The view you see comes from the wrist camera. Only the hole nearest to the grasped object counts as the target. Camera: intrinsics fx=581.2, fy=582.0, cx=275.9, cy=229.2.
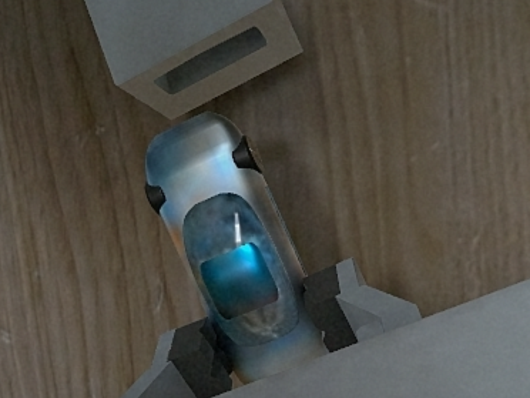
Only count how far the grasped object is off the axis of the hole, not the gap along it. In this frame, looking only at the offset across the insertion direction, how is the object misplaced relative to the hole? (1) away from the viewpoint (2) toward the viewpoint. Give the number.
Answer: 2
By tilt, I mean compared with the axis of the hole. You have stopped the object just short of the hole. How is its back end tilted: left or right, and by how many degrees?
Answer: Right, 3°
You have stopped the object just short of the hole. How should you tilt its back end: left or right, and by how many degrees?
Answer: Left, 3°
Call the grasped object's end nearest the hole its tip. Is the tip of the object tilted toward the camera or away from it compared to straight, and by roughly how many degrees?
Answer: Toward the camera, 17°
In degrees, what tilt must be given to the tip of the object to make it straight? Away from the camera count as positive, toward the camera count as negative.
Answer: +17°
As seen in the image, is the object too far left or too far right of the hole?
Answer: Too far left
